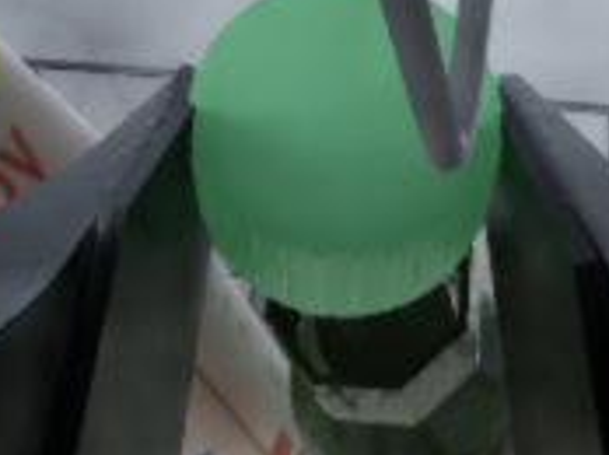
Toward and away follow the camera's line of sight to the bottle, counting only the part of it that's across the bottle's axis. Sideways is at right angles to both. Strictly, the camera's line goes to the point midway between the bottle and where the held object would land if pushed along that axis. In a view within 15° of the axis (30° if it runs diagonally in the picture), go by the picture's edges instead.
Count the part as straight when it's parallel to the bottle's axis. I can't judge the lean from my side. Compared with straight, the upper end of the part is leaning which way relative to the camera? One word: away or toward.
toward
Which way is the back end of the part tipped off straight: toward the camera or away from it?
The back end is tipped toward the camera.
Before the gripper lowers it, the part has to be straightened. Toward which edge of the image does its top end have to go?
Left
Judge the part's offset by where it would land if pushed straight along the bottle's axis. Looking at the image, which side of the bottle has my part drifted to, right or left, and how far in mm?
Right, 2.4 mm
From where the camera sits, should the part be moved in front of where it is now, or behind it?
in front
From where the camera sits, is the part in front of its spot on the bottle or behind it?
behind
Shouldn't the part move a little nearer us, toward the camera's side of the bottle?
Yes
